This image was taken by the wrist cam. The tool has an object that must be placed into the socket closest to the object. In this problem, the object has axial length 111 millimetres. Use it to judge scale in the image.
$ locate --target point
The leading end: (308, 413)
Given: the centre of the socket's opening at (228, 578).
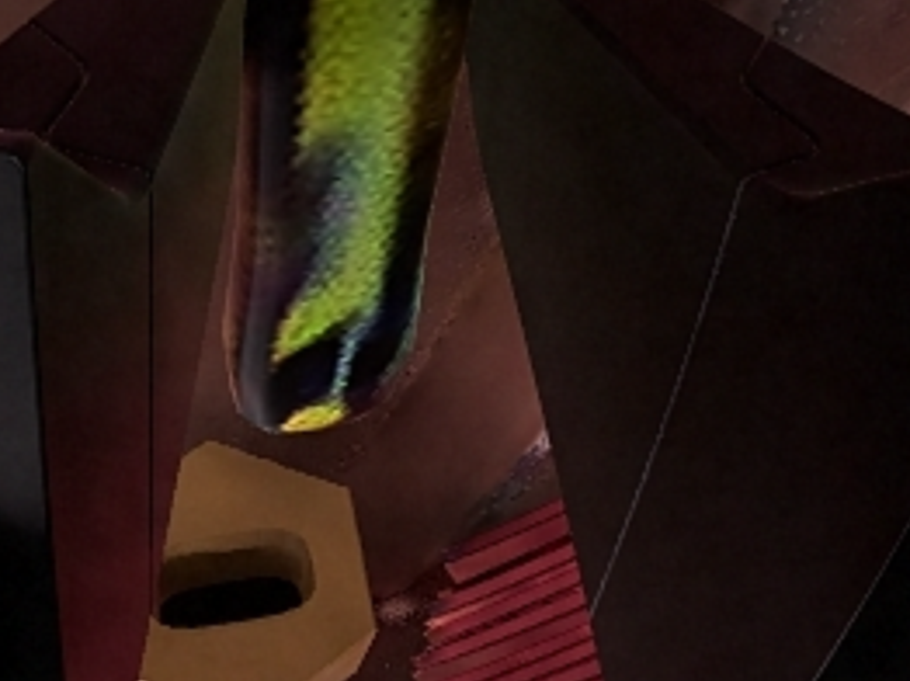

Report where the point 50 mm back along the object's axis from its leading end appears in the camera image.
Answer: (349, 95)
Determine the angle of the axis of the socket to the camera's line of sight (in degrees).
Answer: 12°
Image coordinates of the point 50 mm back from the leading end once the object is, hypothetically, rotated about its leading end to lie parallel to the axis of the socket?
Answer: (329, 210)
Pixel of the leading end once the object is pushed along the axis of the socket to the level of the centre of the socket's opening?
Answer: (301, 471)
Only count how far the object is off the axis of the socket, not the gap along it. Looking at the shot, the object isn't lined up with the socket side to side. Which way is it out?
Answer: Right
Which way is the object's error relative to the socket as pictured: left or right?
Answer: Right
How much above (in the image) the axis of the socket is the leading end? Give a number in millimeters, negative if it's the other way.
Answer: 13.9
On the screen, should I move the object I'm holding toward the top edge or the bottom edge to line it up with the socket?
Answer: bottom
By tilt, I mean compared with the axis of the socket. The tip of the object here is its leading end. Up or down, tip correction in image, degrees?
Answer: Up 14°
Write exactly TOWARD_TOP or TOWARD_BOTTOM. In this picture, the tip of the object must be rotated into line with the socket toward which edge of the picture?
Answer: TOWARD_TOP
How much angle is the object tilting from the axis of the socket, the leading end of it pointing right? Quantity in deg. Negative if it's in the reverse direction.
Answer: -3
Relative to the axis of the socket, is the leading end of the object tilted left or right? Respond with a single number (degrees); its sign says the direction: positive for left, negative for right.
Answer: 3
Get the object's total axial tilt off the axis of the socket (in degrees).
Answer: 14°
